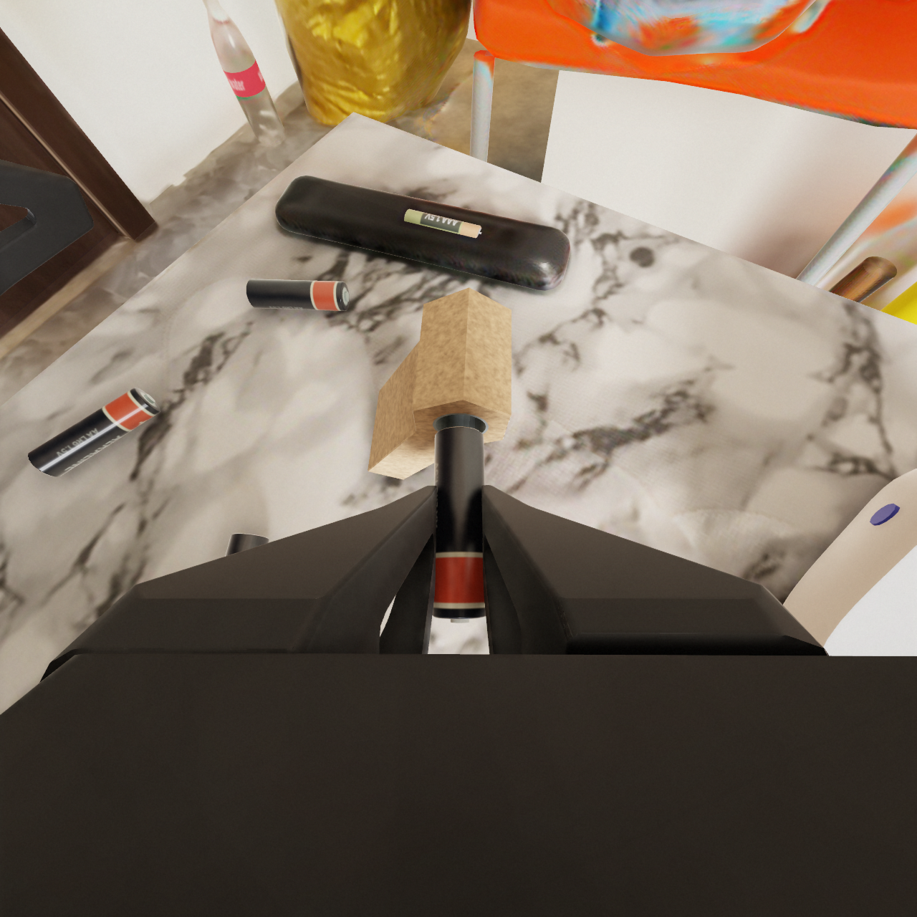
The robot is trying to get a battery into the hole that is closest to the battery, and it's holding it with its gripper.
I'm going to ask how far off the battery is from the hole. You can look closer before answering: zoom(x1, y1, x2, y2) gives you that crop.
zoom(340, 320, 620, 600)
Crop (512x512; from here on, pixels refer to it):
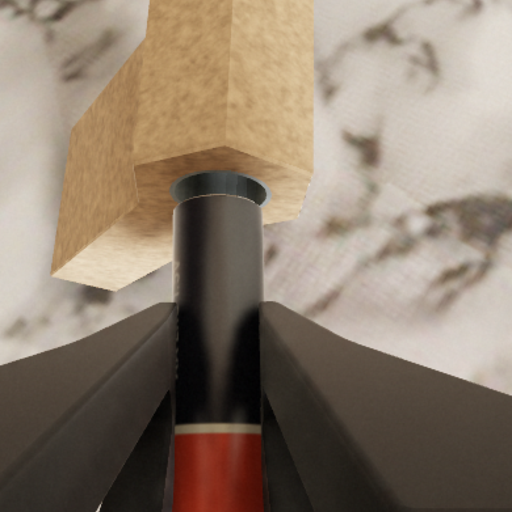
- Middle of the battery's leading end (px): (217, 209)
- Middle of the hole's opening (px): (220, 194)
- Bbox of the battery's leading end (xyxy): [173, 192, 262, 224]
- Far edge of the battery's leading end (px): (216, 224)
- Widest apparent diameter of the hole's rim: 93 px
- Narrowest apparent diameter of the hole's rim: 41 px
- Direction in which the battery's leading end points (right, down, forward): [0.00, -0.95, 0.30]
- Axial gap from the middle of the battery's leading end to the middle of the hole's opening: 5.1 mm
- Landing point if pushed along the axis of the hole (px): (219, 180)
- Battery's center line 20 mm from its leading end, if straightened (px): (210, 332)
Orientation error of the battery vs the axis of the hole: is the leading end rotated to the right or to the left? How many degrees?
3.2 degrees left
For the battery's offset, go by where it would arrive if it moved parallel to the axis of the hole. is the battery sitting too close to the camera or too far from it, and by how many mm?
too close to the camera, 4.9 mm
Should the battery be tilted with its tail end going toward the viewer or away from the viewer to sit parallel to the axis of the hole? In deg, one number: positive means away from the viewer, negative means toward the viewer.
-4.1
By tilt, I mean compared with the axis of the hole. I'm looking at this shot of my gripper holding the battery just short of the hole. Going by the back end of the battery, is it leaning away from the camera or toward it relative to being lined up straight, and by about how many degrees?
Away from the camera, 4.1°
